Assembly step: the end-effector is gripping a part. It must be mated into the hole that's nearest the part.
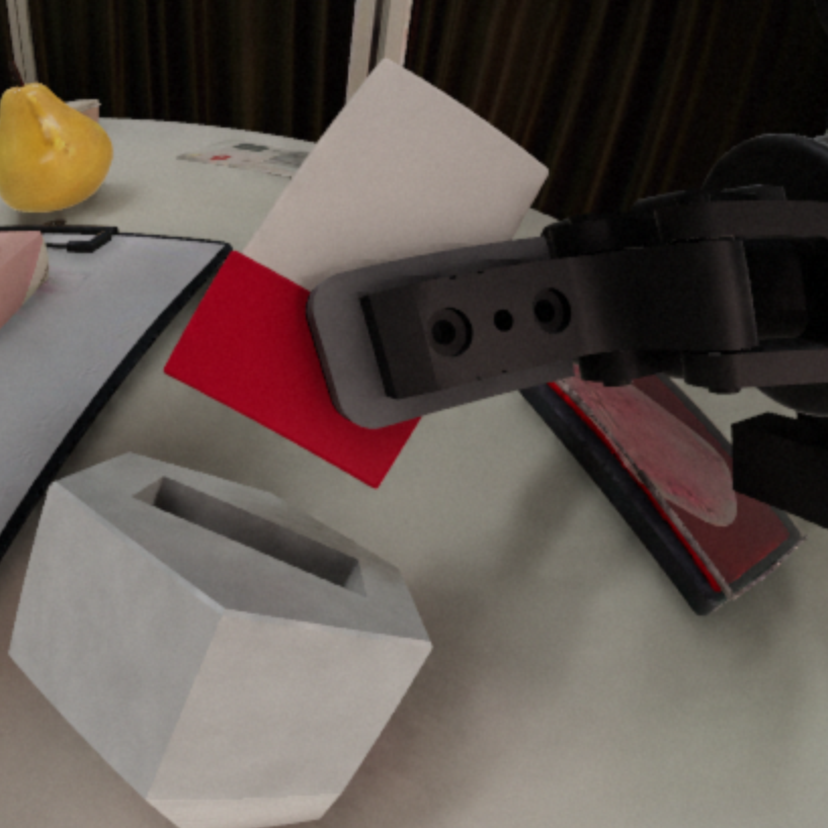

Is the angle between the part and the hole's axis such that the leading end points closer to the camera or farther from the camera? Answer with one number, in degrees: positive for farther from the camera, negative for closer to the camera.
-2
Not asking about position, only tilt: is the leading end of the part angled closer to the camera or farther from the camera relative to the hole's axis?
closer
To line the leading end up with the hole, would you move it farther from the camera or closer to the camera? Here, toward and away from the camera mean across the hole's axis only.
closer
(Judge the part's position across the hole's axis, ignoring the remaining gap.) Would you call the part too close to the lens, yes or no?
No
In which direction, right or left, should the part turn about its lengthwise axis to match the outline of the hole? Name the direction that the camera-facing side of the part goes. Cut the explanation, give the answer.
left
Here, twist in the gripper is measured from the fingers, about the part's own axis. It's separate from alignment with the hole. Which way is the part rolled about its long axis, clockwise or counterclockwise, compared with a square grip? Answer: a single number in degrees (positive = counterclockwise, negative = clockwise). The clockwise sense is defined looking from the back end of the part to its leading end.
-3
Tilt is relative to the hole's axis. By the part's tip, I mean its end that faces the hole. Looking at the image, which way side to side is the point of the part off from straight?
Left
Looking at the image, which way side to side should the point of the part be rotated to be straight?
Right
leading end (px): (269, 425)
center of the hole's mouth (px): (256, 530)
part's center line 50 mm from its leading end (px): (421, 177)
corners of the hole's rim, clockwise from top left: (130, 496), (163, 476), (358, 559), (367, 598)
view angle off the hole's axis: 74 deg
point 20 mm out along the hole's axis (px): (306, 416)
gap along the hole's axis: 16 mm
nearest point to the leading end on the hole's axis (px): (296, 439)
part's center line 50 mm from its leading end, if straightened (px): (392, 158)
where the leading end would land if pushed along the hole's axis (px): (231, 513)
